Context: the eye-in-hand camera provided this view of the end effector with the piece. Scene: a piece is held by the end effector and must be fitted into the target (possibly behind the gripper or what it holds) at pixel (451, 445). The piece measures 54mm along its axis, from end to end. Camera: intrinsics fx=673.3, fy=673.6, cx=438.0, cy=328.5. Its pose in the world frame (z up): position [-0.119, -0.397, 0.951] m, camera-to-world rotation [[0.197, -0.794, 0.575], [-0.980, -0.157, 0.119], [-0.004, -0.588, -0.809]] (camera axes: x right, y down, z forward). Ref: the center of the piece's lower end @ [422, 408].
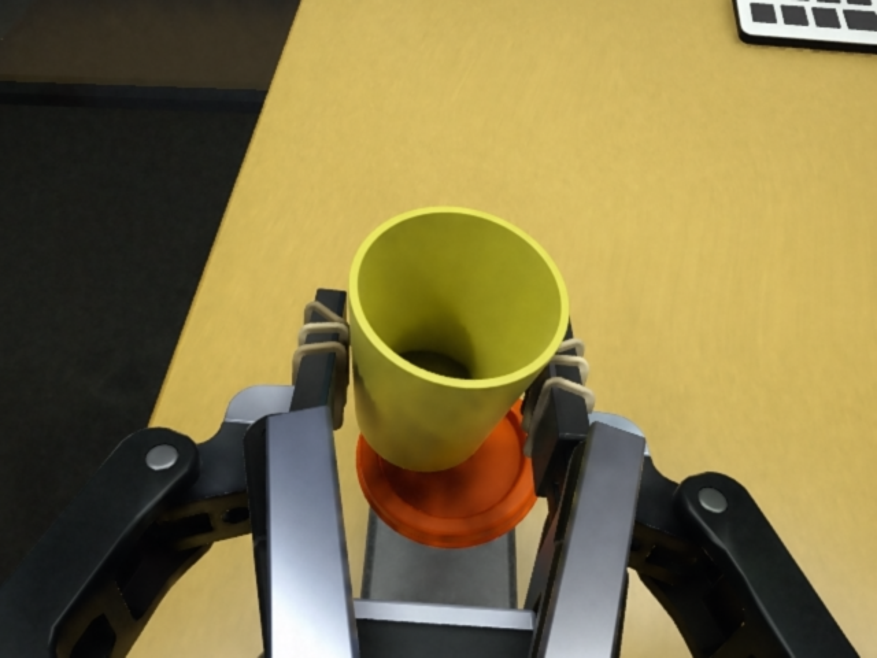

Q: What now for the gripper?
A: Swing the piece's top 10 degrees to the left and 3 degrees away from the viewer, pivoting on its bottom. Move the piece 7.6 mm to the right and 7.6 mm toward the viewer. Then slide it straight in.
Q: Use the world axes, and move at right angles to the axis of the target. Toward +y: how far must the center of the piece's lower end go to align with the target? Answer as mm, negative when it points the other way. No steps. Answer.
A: -9.0
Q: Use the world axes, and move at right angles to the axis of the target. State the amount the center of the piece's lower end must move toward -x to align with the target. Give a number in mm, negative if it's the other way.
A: 5.8
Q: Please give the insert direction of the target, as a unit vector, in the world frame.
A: [0.00, 0.00, -1.00]
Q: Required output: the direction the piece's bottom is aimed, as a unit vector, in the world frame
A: [0.01, 0.17, -0.98]
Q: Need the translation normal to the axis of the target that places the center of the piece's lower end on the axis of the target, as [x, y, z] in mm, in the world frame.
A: [-5.8, -9.0, 0.0]
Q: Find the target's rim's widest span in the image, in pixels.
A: 147 px
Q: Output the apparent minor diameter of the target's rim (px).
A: 132 px
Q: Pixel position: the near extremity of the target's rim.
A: [453, 517]
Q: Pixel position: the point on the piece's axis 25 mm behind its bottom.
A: [438, 361]
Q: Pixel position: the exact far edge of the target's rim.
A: [450, 382]
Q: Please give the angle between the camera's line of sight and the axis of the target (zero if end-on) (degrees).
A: 26 degrees
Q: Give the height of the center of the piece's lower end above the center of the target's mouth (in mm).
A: 6.8 mm
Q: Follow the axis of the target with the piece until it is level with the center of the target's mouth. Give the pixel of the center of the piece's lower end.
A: [423, 420]
